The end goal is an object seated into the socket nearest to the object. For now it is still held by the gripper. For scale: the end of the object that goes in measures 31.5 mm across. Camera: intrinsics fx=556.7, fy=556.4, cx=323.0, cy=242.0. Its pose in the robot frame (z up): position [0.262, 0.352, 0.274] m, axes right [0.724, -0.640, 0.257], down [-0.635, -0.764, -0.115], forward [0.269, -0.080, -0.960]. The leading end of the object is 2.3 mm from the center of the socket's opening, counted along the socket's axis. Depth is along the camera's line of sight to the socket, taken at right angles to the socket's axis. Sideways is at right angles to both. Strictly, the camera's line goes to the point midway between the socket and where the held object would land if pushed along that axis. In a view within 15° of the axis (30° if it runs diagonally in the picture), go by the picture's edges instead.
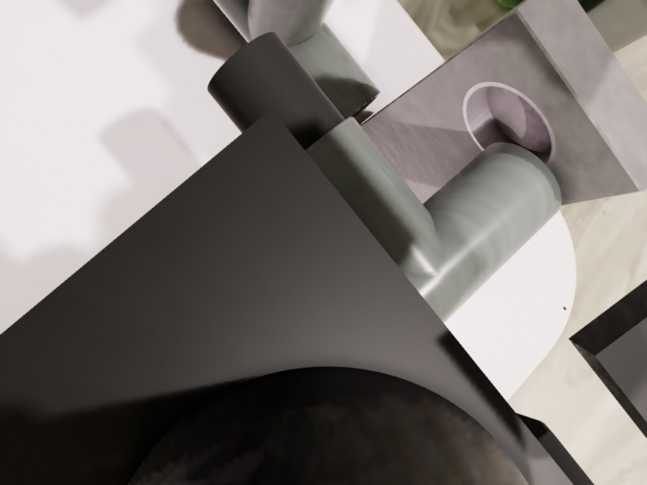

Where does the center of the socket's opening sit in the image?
(506, 130)

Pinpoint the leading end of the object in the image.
(520, 180)

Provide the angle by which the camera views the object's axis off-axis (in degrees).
56°

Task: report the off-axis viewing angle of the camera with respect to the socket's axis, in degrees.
54°

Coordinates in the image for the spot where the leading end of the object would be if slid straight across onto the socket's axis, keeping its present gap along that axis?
(502, 134)

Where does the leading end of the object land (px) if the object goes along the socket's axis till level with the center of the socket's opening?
(524, 176)

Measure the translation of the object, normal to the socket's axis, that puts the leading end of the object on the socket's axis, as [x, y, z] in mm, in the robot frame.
[0.0, 17.0, 7.5]

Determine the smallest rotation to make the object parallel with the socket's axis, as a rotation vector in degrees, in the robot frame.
[0, 0, 1]

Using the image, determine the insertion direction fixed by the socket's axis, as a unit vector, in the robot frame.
[1.00, 0.00, 0.00]

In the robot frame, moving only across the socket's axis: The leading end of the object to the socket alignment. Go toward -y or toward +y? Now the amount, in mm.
+y, 17.0 mm

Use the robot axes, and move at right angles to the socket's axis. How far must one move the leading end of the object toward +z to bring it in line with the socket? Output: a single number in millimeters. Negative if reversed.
7.5

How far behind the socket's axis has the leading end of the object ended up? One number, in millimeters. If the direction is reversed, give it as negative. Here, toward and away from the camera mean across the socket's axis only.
10.8

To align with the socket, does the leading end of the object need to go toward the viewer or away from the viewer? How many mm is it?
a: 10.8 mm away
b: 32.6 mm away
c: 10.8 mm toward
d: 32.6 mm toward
c
